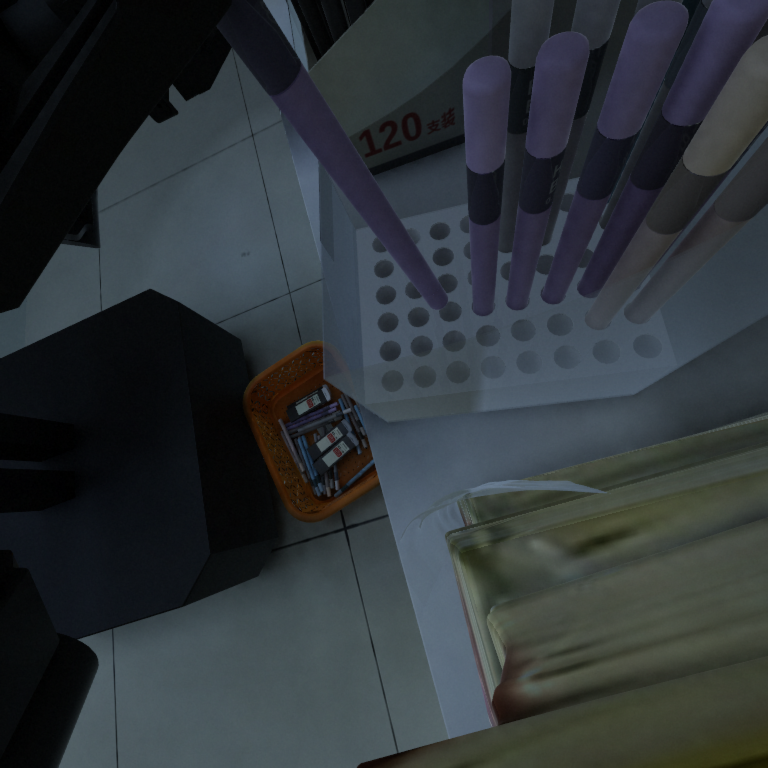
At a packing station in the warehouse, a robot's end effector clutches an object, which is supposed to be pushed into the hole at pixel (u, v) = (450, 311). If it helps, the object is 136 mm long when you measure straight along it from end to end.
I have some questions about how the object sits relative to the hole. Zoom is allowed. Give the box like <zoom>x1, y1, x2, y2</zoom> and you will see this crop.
<zoom>410, 250, 510, 350</zoom>
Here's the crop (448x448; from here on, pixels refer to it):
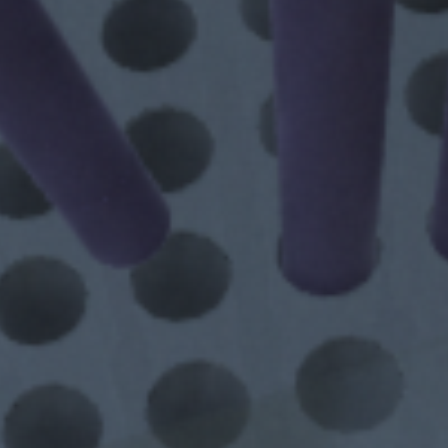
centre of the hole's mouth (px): (180, 274)
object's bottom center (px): (131, 232)
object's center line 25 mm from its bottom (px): (36, 95)
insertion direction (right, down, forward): [0.25, 0.26, 0.93]
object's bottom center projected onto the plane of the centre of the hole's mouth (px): (134, 248)
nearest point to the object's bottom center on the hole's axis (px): (177, 258)

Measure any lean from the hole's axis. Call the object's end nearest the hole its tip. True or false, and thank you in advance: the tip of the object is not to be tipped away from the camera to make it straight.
False

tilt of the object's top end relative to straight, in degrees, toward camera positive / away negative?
-2°

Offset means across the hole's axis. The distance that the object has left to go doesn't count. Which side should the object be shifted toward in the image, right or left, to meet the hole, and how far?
Right, 3.7 mm

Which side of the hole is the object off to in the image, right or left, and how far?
Left, 3.7 mm

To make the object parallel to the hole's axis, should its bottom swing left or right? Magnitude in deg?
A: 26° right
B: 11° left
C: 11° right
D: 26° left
B

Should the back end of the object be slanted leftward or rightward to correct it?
It should be slanted rightward.

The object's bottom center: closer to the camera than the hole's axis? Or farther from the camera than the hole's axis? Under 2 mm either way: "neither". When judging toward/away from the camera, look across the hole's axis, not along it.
farther

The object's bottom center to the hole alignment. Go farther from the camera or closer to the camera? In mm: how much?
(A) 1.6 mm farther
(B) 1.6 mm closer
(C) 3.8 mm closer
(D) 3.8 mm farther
C
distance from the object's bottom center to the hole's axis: 5.3 mm
